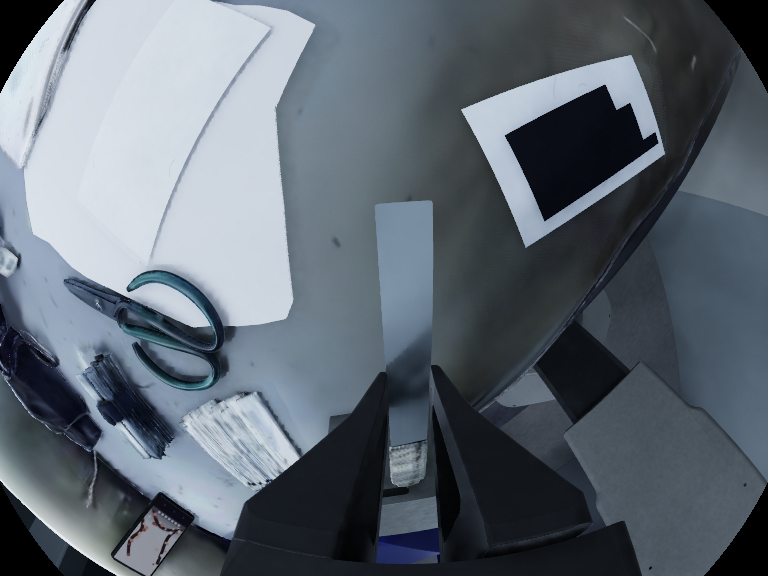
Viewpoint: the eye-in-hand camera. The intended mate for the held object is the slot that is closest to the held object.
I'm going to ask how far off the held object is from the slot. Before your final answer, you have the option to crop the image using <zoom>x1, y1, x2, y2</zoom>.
<zoom>330, 390, 460, 520</zoom>
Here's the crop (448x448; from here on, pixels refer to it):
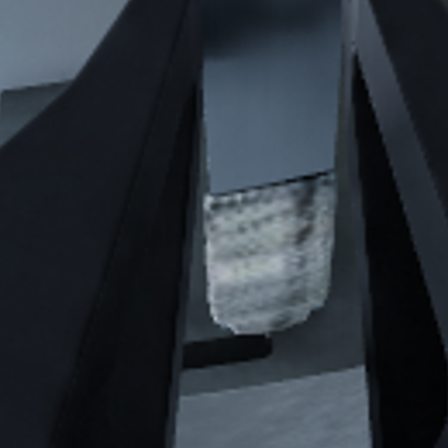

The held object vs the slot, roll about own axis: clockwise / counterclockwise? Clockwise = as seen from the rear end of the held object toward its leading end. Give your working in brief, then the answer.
Across its leading end, its midline runs from (234, 334) to (305, 318)
Matched to the slot, that would run from (234, 330) to (306, 322)
So it's rolled about 8° counterclockwise
Answer: counterclockwise

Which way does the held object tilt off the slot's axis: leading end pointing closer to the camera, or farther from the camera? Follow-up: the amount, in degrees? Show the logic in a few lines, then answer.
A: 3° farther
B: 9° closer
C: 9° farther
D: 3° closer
Leading end at (270, 326)
50 mm back along its center line: (271, 154)
If it were straight, that would be at (211, 157)
The difference has a component of 16.1 px closer to the camera
At about 5.69 px/mm, that's 16.1 / 5.69 = 2.8 mm
Its rear end leans asin(2.8 / 50) = 3° that way, so its leading end points farther from the camera
Answer: A

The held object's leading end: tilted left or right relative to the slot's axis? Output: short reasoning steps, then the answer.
Leading end at (270, 326)
50 mm back along its center line: (271, 154)
If it were straight, that would be at (211, 157)
The difference has a component of 55.8 px right
At about 7.54 px/mm, that's 55.8 / 7.54 = 7.4 mm
Its rear end leans asin(7.4 / 50) = 9° that way, so its leading end points left
Answer: left
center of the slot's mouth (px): (205, 353)
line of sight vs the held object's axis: 28°
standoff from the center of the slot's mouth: 3.1 mm
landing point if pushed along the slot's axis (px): (273, 334)
